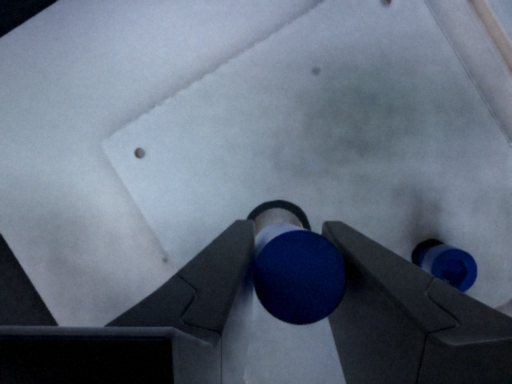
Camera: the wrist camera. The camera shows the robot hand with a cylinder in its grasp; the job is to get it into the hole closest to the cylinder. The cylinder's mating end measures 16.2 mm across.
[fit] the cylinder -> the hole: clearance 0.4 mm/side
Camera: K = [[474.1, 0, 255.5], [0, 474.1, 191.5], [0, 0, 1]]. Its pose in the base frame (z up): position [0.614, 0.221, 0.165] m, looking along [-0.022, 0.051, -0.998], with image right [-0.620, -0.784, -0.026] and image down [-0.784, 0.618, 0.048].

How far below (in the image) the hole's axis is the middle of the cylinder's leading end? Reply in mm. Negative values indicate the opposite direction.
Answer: 1.8
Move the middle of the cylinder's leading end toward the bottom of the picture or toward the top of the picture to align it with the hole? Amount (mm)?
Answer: 1.8 mm up
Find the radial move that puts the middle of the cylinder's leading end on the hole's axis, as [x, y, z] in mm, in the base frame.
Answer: [1.9, -0.5, 0.0]
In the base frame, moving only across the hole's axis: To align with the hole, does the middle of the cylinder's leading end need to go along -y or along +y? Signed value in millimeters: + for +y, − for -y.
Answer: -0.5
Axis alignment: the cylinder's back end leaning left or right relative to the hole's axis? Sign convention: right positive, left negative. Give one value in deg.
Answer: 2
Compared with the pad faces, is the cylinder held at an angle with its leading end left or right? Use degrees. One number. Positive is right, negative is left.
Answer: 1
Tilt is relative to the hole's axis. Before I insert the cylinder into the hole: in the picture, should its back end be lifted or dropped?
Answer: Dropped
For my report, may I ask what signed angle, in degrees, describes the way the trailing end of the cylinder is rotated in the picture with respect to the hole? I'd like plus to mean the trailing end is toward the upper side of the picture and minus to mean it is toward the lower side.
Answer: +5°
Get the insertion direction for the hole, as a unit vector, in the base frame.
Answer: [0.00, 0.00, -1.00]
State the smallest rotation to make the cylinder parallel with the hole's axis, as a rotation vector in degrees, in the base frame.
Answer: [-5, -3, 0]
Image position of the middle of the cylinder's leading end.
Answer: (281, 251)
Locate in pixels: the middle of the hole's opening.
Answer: (276, 235)
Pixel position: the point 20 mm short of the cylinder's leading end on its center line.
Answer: (286, 259)
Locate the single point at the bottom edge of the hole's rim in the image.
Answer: (276, 262)
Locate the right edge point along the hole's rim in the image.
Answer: (304, 235)
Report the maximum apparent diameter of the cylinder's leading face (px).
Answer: 59
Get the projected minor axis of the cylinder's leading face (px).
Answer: 58
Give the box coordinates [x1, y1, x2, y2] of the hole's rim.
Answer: [249, 207, 303, 261]
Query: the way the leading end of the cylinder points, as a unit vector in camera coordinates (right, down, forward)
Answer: [-0.01, 0.04, 1.00]
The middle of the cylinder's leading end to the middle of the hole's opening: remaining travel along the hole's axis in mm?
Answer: Hard to tell when looking along the axis: about 15 to 31 mm. A look from the side would help.
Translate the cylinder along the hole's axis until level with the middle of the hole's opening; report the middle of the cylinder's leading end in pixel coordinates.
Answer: (279, 240)
